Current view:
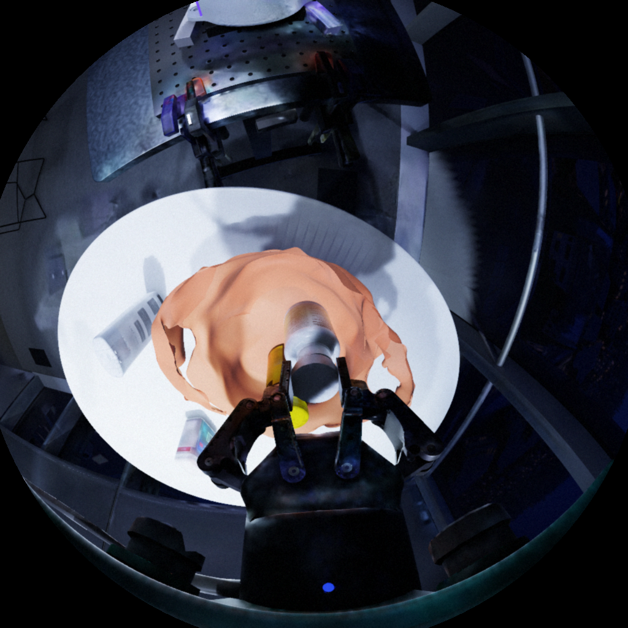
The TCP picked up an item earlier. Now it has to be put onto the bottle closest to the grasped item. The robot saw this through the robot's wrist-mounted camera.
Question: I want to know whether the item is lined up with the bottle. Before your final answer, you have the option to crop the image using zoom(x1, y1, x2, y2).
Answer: zoom(290, 330, 390, 430)
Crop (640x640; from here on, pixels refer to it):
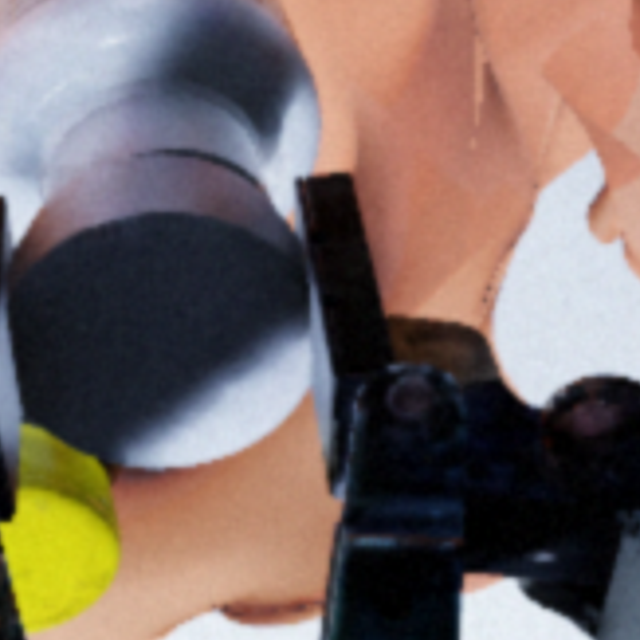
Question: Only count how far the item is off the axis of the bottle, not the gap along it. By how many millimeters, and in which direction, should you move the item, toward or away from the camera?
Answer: 6 mm away from the camera
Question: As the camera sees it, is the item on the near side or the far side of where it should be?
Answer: the near side
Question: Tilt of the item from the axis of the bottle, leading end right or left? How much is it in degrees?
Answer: Right, 4.2 degrees
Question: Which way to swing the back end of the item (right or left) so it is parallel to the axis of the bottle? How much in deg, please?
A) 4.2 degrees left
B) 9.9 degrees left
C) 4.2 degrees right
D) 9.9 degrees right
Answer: C
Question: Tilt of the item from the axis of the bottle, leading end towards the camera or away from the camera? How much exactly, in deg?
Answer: Away, 7.6 degrees
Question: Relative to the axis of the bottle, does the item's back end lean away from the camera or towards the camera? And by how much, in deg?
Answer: Towards, 7.6 degrees
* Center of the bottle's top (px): (164, 241)
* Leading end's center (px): (157, 275)
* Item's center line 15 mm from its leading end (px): (161, 342)
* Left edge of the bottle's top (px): (51, 262)
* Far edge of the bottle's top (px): (180, 322)
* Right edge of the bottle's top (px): (276, 218)
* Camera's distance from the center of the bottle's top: 21.0 cm
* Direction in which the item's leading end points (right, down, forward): [-0.03, -0.33, 0.95]
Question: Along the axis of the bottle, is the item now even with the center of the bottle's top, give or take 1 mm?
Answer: No
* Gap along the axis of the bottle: 14 mm
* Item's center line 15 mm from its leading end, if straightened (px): (172, 352)
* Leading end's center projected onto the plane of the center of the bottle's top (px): (144, 210)
